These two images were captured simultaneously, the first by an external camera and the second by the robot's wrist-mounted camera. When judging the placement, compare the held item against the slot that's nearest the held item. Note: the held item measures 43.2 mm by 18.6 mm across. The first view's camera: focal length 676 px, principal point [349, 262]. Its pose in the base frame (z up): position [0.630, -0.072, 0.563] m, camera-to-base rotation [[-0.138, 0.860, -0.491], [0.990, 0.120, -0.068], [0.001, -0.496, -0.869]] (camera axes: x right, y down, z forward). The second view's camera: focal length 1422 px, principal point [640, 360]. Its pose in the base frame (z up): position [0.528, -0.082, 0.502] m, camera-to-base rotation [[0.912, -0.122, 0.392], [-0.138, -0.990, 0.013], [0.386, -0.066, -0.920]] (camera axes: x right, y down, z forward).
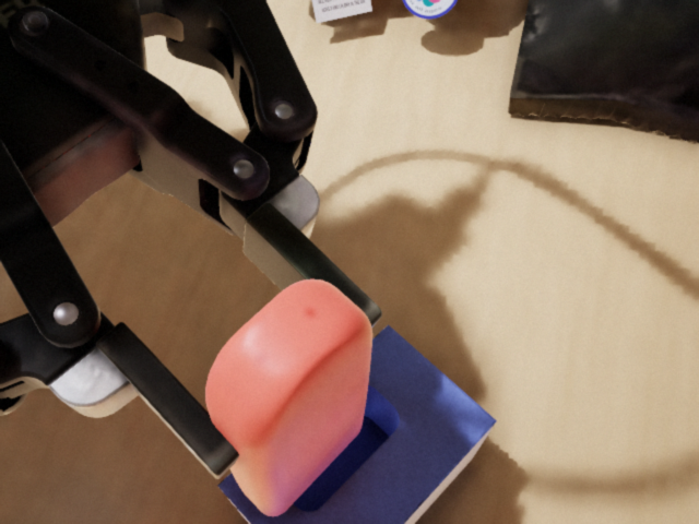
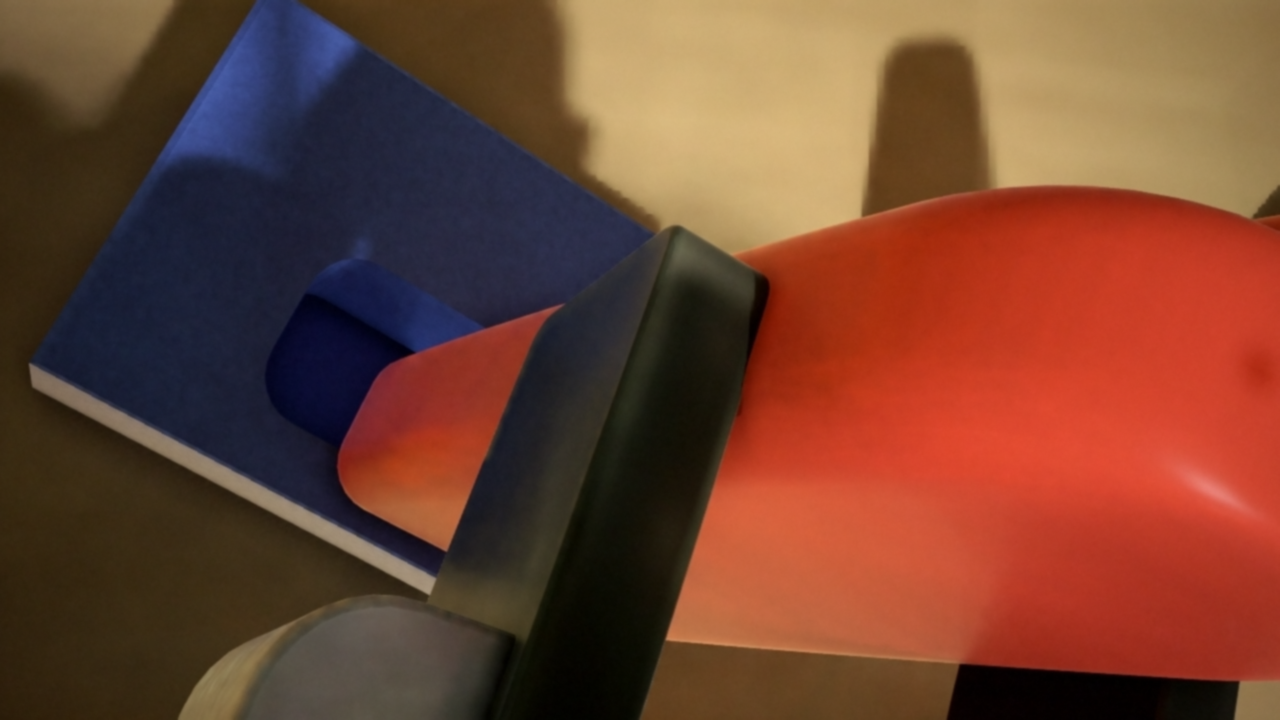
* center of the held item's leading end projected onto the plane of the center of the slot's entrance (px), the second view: [511, 498]
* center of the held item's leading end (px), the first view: [302, 451]
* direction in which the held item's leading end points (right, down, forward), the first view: [-0.04, 0.44, 0.90]
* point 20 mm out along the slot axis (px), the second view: [514, 409]
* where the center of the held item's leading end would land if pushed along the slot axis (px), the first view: [302, 454]
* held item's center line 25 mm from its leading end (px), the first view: [300, 435]
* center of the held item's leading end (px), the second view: [520, 499]
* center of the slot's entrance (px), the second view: [462, 415]
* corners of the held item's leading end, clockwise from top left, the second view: [393, 340], [699, 510], [640, 650], [318, 487]
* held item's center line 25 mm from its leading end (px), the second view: [608, 490]
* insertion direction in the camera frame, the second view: [-0.39, 0.07, 0.92]
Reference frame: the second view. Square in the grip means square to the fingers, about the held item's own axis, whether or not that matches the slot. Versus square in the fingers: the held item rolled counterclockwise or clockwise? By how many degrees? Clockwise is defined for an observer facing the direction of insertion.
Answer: 0°
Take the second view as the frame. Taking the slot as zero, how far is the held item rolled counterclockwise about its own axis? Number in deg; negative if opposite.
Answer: 1
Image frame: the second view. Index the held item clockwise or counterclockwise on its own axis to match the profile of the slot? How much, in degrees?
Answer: 1° clockwise
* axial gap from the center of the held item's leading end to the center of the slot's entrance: 3 mm
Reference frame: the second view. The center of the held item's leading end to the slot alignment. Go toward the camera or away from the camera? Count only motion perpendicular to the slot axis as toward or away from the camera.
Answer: toward
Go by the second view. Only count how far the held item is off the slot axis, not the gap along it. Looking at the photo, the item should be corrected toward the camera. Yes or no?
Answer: Yes
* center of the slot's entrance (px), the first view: [336, 444]
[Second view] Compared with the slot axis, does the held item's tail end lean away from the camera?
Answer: yes
